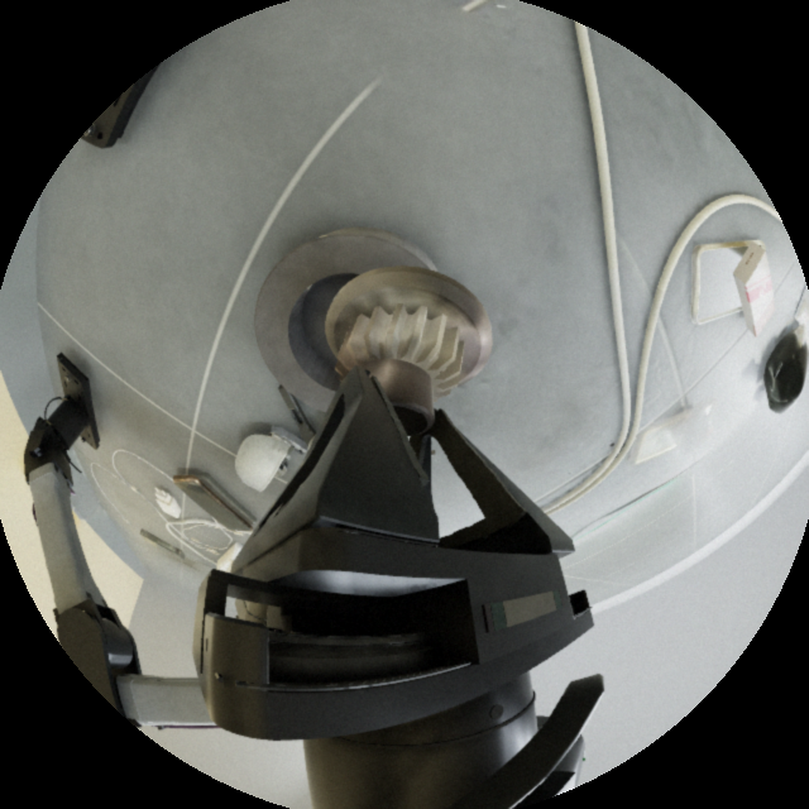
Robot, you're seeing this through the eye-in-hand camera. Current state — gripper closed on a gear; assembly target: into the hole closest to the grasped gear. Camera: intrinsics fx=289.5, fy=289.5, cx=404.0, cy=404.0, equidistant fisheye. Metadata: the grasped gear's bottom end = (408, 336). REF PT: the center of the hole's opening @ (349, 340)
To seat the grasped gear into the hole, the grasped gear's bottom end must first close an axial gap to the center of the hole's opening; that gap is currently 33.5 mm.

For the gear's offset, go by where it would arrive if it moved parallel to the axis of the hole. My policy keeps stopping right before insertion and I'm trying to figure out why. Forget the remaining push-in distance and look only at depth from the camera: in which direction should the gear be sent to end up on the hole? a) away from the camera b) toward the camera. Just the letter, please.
a
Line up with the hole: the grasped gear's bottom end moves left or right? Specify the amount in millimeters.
left, 30 mm
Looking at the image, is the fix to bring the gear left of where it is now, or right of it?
The fix is to bring it left.
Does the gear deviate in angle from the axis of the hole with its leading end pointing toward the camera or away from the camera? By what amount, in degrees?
toward, 21.1°
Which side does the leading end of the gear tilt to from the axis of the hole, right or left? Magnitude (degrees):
right, 1.4°
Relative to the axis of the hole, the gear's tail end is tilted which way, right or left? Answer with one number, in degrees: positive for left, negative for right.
1.4
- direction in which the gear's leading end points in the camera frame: [0.14, -0.85, 0.50]
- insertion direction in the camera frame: [0.02, -0.63, 0.77]
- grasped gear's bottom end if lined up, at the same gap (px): (337, 368)
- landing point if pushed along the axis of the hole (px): (408, 311)
